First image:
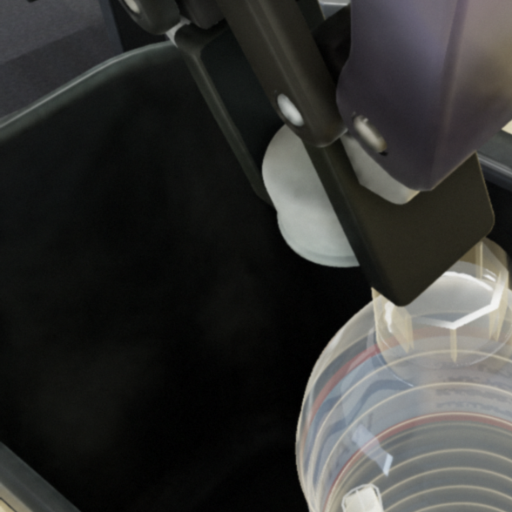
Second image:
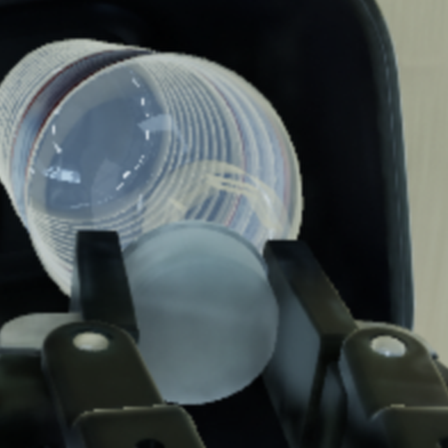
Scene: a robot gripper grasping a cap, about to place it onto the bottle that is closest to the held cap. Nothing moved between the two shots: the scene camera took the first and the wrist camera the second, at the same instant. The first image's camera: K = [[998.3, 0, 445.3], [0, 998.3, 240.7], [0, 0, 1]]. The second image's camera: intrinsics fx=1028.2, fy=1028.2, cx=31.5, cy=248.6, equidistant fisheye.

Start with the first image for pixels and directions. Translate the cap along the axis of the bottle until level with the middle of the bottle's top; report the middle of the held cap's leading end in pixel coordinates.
(372, 264)

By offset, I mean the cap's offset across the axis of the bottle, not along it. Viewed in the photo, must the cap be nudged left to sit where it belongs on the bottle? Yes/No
No

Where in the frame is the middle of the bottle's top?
(444, 279)

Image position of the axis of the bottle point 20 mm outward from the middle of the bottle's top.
(440, 194)

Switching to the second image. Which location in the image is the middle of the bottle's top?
(227, 240)

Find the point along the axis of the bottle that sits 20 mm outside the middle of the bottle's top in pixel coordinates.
(262, 267)

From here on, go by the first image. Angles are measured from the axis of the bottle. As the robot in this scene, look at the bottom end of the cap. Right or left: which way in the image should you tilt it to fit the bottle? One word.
left

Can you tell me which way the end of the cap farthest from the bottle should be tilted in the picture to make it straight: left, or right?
Right

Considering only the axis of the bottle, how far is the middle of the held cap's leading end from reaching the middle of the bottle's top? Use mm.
15.9 mm

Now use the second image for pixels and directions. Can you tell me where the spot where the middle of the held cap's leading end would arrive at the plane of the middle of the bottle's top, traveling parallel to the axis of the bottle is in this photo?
(165, 276)

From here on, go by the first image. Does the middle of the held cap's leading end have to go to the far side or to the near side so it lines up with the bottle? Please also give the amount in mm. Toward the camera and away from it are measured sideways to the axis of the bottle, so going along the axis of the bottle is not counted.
4.9 mm to the near side

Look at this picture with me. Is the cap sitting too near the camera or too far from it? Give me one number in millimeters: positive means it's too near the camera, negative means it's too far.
-4.9 mm

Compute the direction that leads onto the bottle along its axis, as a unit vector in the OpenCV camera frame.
[0.03, 0.69, 0.72]

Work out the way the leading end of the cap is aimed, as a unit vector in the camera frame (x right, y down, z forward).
[0.22, 0.64, 0.73]

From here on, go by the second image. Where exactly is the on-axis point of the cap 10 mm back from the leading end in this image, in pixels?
(196, 328)

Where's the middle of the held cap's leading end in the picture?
(187, 300)

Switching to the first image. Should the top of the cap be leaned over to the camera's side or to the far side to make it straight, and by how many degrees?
To the far side, 1.6 degrees.

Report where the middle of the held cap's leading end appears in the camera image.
(364, 198)

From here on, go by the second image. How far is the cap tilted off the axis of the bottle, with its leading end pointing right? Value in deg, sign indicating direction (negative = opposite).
6.0

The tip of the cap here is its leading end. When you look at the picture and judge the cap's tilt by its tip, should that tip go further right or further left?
The tip should go further left.
